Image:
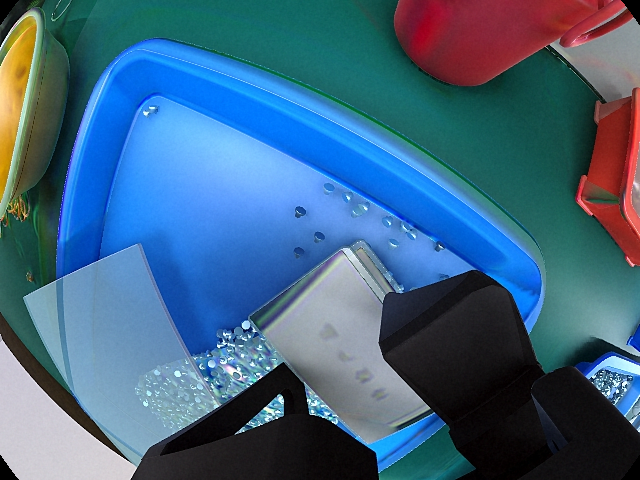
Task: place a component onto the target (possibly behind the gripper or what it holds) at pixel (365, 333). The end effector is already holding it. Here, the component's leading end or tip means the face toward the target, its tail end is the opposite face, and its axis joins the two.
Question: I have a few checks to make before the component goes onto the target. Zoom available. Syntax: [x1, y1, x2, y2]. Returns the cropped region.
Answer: [140, 120, 500, 480]
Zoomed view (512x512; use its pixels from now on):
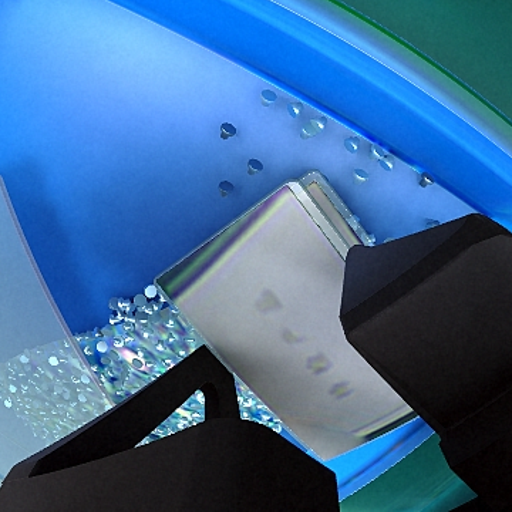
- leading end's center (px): [313, 348]

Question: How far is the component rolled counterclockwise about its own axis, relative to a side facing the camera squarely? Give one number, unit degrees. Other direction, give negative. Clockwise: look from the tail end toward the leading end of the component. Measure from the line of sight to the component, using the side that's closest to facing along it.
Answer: 36

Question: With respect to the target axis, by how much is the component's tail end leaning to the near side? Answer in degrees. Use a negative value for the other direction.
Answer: 7

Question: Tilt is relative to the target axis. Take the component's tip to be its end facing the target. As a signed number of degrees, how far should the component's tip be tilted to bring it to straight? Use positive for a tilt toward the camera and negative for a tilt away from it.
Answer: +7°
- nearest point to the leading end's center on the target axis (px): [326, 353]

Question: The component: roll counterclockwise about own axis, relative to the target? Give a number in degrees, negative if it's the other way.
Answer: 0

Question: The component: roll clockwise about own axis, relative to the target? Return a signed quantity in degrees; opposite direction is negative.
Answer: 0
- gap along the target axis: 31.5 mm
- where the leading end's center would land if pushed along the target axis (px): [309, 299]

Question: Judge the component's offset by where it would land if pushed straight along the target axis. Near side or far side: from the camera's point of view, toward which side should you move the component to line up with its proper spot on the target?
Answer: Far side

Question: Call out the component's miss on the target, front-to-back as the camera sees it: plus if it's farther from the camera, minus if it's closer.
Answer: -3.1 mm

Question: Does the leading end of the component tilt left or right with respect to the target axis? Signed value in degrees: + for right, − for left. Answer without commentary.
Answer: 3
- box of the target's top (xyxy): [183, 165, 437, 399]
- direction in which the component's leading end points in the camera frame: [0.15, -0.11, 0.98]
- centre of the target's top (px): [320, 304]
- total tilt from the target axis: 8°
